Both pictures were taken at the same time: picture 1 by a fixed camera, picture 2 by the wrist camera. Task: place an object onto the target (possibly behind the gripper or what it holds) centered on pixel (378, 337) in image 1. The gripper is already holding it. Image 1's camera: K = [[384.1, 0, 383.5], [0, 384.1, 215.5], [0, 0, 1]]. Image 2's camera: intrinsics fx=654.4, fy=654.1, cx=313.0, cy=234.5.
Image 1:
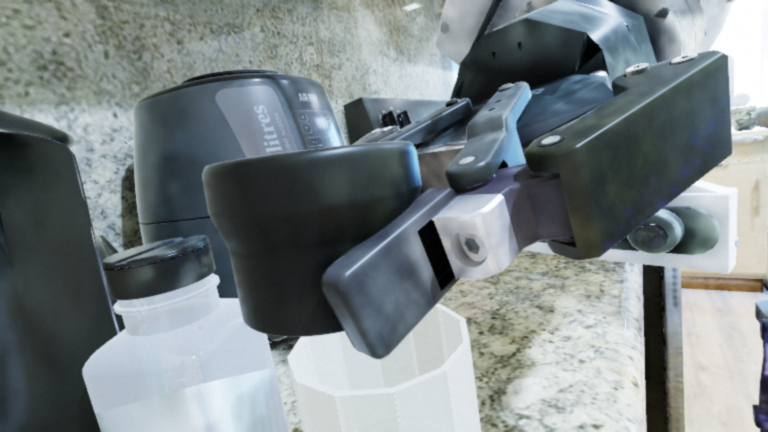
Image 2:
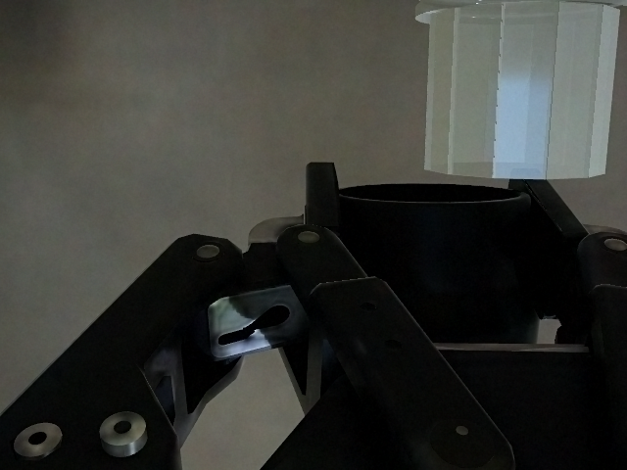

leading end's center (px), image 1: [333, 296]
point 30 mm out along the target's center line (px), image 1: [356, 209]
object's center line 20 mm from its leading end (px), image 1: [322, 224]
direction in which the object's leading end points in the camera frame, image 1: [0.12, 0.98, 0.16]
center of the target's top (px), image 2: [510, 169]
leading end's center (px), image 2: [426, 191]
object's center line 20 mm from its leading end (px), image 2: [425, 273]
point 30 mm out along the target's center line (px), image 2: [502, 290]
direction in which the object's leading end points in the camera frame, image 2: [-0.01, -0.99, -0.17]
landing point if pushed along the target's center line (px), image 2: [427, 170]
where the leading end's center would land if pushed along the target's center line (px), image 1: [336, 313]

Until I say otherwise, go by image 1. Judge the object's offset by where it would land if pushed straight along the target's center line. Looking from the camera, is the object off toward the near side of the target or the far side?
Far side

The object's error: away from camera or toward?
Away from the camera.

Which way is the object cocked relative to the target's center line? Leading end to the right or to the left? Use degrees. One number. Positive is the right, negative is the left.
-2

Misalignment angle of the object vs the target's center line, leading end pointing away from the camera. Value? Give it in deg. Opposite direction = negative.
0

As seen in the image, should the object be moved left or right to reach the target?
Right

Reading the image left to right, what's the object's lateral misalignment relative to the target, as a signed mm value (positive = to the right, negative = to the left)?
-9.0 mm

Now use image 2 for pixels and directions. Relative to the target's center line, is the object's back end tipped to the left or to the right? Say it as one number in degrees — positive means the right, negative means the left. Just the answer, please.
1
